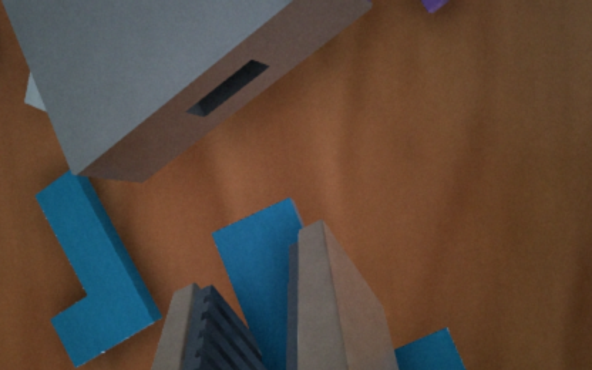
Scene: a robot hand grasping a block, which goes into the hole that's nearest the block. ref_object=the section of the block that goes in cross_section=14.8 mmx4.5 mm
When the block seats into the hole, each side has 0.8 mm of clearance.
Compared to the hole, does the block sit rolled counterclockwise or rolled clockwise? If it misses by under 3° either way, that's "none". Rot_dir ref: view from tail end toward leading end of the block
clockwise

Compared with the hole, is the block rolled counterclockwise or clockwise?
clockwise

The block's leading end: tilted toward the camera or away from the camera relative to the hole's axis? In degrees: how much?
4° toward

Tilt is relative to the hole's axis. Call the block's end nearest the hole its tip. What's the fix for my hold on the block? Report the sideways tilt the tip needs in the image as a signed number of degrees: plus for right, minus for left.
-3°

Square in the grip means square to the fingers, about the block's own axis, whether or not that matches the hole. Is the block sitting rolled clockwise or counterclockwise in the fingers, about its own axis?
clockwise

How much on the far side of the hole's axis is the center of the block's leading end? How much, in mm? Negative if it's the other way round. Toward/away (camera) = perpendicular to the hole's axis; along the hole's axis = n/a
1

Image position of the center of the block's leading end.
[252, 217]

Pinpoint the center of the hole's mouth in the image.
[227, 89]

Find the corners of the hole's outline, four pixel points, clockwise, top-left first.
[184, 112], [251, 59], [270, 66], [204, 117]

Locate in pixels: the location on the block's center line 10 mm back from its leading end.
[274, 270]

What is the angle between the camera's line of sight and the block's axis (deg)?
76

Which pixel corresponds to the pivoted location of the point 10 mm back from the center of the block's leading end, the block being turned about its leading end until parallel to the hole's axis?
[276, 268]

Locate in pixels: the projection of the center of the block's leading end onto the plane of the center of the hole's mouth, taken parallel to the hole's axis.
[200, 105]
